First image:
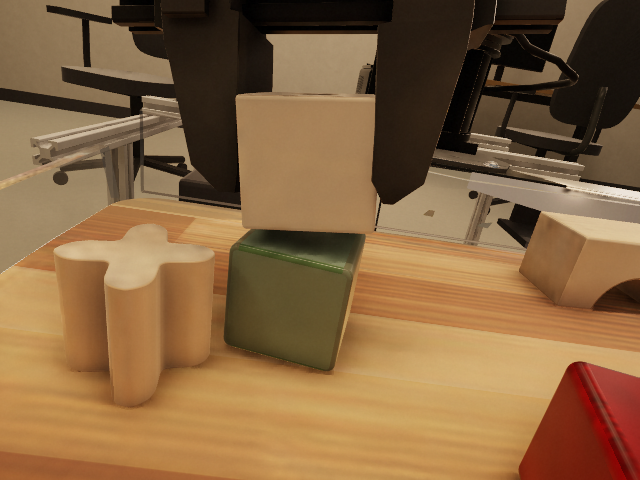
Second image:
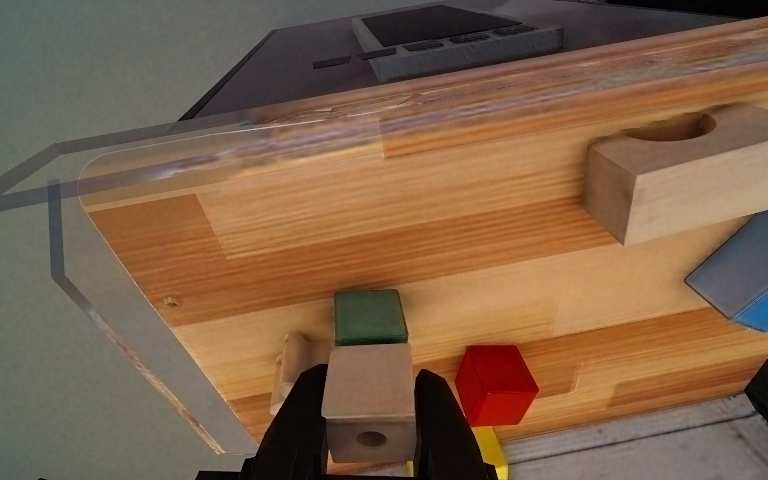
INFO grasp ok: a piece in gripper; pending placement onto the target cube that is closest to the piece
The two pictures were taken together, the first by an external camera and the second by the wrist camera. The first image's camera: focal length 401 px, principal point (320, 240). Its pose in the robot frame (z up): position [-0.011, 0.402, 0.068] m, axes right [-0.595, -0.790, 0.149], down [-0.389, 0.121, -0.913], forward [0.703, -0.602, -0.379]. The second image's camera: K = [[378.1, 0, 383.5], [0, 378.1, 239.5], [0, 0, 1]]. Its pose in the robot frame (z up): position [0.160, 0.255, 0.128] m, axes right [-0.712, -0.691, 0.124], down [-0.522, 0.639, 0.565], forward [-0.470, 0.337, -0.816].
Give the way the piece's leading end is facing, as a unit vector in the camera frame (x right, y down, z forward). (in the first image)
[-0.02, 0.93, 0.36]
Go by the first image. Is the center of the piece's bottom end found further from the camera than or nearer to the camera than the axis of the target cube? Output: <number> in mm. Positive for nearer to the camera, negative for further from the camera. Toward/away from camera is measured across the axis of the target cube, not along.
-3.2
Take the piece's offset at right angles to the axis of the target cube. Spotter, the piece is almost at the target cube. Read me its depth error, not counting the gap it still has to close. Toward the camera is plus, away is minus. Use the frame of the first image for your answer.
-3.2 mm
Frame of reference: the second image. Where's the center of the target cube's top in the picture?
(371, 362)
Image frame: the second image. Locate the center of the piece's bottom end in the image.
(373, 368)
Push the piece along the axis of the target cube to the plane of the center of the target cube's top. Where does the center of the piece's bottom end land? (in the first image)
(310, 231)
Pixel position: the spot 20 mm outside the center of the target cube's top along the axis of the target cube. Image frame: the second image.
(376, 408)
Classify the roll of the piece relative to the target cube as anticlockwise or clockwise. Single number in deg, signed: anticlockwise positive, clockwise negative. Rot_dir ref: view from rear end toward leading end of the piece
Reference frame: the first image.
+8
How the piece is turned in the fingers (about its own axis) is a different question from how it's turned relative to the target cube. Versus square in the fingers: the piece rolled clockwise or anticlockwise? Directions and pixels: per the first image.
Anticlockwise
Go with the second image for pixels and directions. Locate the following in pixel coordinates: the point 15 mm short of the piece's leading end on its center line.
(372, 403)
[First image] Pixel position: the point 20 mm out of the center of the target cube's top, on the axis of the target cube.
(317, 158)
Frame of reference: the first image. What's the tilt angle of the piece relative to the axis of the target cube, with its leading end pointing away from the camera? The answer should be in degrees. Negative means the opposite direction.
-1
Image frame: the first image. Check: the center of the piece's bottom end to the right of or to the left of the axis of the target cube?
Right
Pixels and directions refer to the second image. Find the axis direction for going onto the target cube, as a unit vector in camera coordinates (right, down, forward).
[-0.12, -0.56, 0.82]
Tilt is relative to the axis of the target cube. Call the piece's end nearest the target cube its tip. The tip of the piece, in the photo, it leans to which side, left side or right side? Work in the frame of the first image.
right
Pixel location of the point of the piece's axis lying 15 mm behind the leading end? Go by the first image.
(313, 155)
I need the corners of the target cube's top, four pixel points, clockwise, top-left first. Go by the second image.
(335, 340), (409, 336), (402, 382), (336, 387)
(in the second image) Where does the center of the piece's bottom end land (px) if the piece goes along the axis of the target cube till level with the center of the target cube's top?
(372, 357)
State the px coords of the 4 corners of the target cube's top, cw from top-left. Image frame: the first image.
(229, 243), (270, 208), (366, 228), (353, 272)
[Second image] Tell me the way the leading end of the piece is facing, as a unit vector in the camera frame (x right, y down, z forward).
[0.01, -0.57, 0.82]
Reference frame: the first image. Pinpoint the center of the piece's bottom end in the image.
(312, 213)
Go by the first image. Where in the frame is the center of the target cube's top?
(305, 235)
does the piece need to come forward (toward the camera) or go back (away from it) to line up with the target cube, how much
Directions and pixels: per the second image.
back, 3.3 mm
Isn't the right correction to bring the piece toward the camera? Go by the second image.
No
